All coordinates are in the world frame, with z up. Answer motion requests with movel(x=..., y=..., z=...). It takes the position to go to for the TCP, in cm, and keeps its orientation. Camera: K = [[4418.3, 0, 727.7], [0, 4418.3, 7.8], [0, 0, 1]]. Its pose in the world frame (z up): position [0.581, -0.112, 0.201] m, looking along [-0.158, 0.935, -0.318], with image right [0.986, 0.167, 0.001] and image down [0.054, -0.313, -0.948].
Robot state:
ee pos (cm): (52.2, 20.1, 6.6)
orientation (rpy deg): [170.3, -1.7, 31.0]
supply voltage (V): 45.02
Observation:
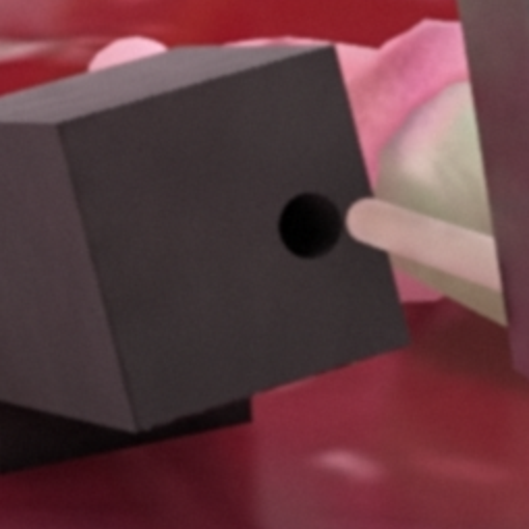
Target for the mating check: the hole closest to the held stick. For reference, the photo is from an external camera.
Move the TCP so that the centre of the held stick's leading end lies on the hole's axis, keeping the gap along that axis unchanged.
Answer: movel(x=52.3, y=20.1, z=6.5)

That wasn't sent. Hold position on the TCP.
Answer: movel(x=52.2, y=20.1, z=6.6)

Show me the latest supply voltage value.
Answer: 45.02 V
